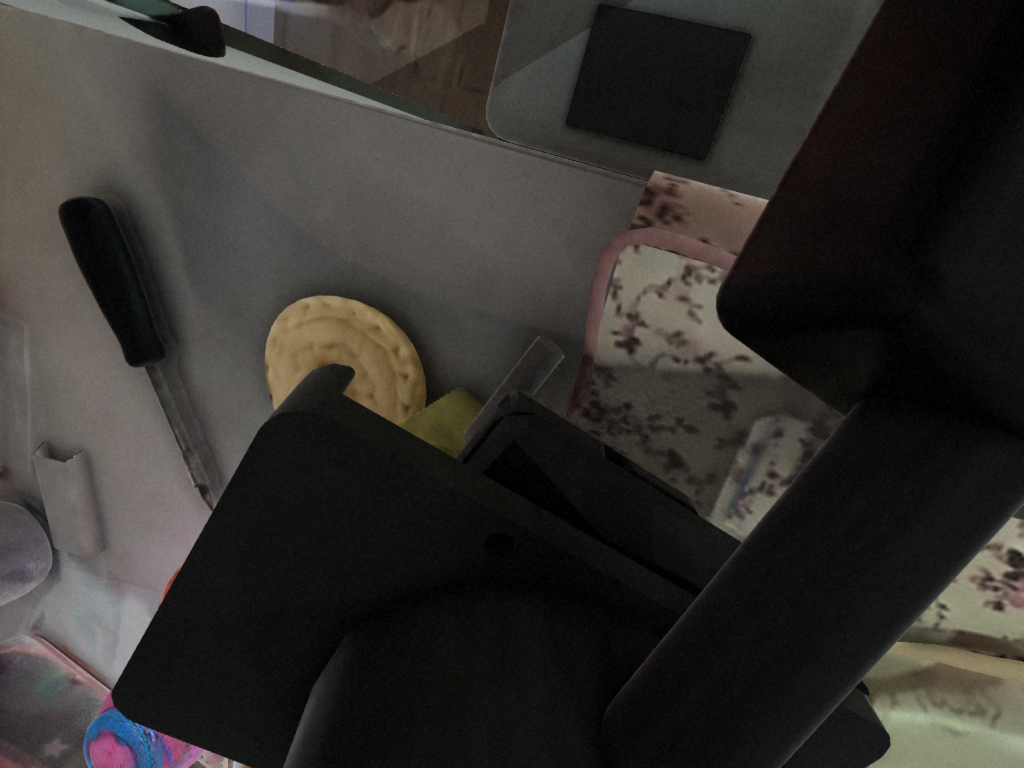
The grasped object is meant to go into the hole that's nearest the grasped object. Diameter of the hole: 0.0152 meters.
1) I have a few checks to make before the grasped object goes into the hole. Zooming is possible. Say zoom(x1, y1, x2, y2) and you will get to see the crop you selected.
zoom(350, 350, 530, 530)
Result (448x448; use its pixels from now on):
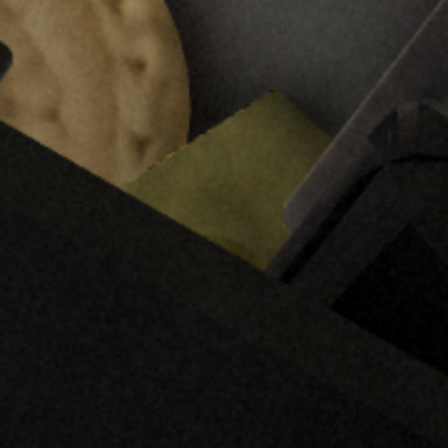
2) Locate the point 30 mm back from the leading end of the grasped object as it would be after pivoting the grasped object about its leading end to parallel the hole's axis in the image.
[435, 79]
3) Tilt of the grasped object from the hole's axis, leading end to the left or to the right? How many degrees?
Right, 0.8°
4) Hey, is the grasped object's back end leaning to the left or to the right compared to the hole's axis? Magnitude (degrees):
Left, 0.8°
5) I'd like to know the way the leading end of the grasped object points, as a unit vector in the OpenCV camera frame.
[-0.57, 0.72, 0.40]
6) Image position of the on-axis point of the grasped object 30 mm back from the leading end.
[434, 75]
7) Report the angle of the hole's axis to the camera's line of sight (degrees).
54.8°
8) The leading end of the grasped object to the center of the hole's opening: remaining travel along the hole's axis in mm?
7 mm
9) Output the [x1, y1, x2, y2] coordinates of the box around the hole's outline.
[184, 235, 283, 323]
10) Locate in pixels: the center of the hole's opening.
[234, 278]
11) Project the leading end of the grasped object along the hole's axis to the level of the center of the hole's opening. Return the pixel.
[279, 270]
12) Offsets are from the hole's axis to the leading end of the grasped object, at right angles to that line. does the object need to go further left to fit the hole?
yes
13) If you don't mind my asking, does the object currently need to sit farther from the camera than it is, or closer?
closer
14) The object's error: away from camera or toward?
Away from the camera.
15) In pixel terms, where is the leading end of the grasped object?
[307, 235]
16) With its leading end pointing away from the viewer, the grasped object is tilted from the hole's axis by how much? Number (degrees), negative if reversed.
-1.3
